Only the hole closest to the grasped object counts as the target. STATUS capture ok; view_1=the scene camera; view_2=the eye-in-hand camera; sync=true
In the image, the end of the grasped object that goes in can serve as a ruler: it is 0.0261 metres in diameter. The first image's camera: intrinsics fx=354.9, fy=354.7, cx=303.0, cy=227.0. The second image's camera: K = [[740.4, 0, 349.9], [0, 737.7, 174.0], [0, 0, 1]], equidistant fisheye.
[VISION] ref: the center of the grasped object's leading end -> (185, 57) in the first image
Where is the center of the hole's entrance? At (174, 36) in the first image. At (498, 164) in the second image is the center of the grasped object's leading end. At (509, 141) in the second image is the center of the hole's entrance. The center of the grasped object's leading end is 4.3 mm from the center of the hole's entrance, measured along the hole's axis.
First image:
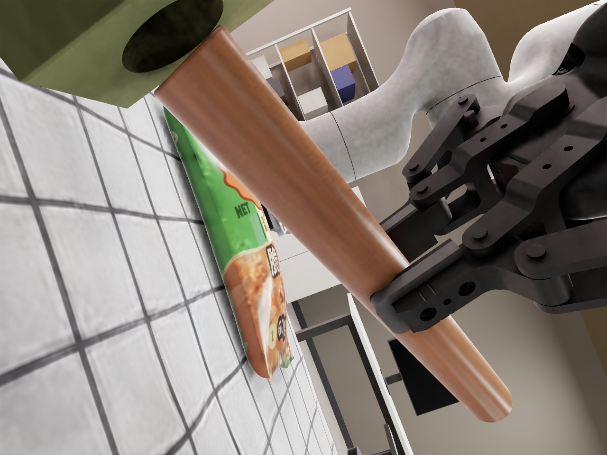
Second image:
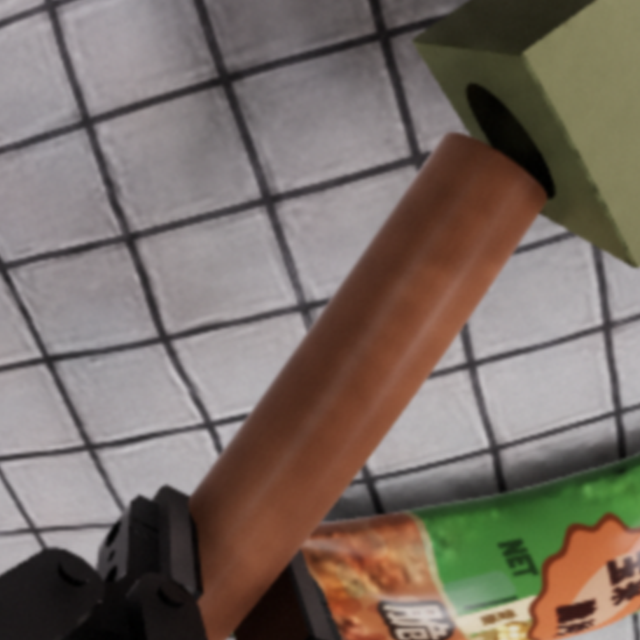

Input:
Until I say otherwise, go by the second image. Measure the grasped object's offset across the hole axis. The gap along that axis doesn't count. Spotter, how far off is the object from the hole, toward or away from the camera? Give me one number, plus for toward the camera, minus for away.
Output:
-2 mm
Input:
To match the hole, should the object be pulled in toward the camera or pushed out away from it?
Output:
Pulled in
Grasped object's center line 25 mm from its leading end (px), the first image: (249, 129)
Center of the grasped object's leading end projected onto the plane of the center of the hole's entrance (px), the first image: (174, 42)
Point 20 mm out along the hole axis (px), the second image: (433, 197)
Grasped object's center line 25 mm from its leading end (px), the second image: (431, 262)
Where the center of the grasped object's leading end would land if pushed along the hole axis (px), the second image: (513, 152)
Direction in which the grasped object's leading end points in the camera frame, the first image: [-0.60, -0.63, -0.50]
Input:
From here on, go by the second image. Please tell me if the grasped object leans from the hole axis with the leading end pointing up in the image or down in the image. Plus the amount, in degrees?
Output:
19° up
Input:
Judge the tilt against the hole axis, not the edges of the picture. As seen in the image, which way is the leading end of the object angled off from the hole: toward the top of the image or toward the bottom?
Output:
top
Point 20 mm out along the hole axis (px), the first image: (223, 105)
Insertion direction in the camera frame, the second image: [0.81, -0.58, 0.06]
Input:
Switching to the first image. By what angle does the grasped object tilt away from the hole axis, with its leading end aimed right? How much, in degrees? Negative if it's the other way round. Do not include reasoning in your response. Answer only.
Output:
-8
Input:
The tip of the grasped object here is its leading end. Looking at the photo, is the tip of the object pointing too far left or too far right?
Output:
It's pointing too far left.
